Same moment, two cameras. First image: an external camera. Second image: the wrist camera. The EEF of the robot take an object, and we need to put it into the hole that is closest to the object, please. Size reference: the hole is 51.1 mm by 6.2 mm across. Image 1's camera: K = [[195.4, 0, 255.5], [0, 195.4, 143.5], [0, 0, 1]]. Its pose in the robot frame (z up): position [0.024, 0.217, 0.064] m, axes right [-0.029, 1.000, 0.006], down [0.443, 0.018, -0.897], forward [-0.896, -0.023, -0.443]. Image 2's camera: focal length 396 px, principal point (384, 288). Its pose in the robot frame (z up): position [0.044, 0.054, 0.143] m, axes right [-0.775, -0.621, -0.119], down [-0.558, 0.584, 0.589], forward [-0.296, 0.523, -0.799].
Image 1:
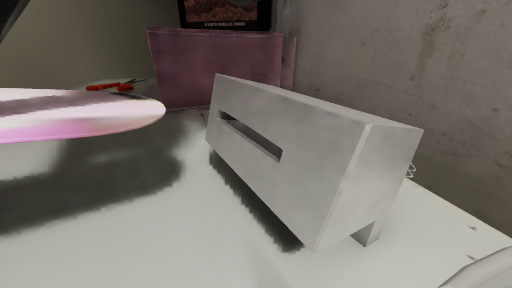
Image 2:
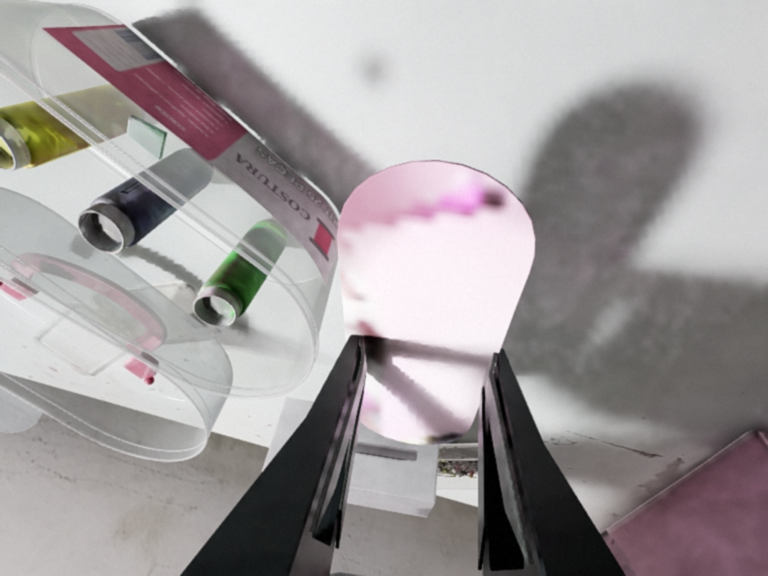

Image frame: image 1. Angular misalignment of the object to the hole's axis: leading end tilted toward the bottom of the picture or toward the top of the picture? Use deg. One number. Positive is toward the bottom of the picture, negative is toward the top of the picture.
-7

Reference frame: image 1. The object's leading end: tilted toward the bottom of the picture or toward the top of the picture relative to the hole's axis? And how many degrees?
up, 7°

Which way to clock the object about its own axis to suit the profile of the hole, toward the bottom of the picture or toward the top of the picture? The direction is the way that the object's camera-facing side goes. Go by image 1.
up

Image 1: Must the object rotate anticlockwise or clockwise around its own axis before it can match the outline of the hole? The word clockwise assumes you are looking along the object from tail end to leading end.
anticlockwise

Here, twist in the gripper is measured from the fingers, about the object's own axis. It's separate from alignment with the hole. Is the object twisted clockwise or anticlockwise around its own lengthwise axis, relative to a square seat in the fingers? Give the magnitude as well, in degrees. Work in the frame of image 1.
clockwise, 3°

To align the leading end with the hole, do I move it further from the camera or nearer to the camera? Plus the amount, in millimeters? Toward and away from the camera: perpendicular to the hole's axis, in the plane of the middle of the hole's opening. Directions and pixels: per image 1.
nearer, 17.5 mm

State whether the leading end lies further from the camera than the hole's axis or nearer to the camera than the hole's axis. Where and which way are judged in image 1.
further

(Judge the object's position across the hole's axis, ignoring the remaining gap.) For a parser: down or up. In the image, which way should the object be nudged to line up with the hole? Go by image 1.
down

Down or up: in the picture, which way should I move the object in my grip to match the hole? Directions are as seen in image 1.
down
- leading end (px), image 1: (164, 106)
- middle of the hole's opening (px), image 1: (241, 129)
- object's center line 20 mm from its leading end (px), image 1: (102, 107)
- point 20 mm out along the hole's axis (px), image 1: (194, 127)
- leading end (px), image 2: (406, 441)
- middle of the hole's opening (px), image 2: (365, 448)
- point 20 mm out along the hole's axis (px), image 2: (365, 434)
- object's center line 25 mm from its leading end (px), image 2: (410, 413)
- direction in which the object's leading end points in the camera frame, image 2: [-0.02, 0.71, 0.70]
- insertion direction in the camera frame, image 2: [-0.02, 0.63, 0.78]
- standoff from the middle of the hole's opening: 26.6 mm
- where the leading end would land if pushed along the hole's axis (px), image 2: (402, 459)
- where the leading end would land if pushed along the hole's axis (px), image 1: (223, 112)
